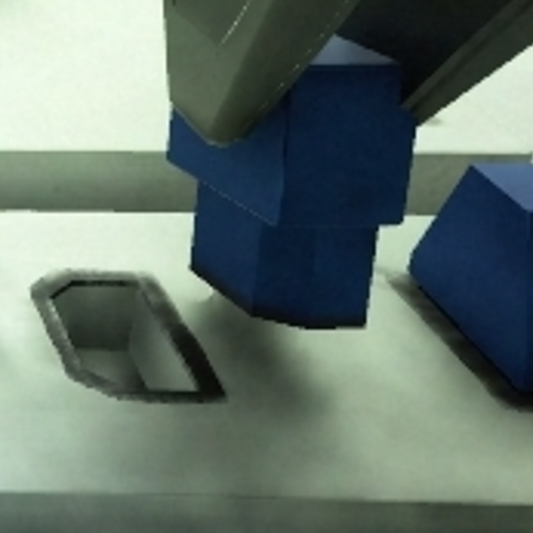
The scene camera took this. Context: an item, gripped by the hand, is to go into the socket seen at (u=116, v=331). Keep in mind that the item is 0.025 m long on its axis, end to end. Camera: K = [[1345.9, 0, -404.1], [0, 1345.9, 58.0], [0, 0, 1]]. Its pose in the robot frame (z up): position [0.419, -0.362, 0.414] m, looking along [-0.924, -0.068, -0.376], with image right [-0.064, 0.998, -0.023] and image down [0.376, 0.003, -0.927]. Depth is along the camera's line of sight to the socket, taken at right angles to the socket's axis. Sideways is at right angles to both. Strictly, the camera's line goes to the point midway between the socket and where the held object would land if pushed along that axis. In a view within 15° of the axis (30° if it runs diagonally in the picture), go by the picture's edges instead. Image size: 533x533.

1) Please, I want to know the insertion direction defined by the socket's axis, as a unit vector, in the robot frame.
[0.00, 0.00, -1.00]

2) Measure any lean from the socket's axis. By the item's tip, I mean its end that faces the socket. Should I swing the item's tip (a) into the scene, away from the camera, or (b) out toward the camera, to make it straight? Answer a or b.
a

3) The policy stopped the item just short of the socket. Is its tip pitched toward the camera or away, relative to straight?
Its tip is pitched toward the camera.

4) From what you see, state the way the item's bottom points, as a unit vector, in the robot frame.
[0.17, -0.02, -0.99]

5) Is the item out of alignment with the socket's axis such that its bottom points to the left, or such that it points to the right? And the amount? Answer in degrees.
3° right

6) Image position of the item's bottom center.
(263, 291)

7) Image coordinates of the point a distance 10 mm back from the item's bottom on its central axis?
(275, 193)

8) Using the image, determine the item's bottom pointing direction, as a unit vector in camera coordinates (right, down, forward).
[0.00, 0.98, 0.22]

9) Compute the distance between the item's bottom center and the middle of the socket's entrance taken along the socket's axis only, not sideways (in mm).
4.8

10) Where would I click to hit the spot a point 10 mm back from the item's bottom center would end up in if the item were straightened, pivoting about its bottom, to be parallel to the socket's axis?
(280, 200)

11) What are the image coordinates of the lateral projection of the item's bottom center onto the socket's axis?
(122, 290)

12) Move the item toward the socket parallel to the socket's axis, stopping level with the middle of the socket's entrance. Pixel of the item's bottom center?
(255, 332)
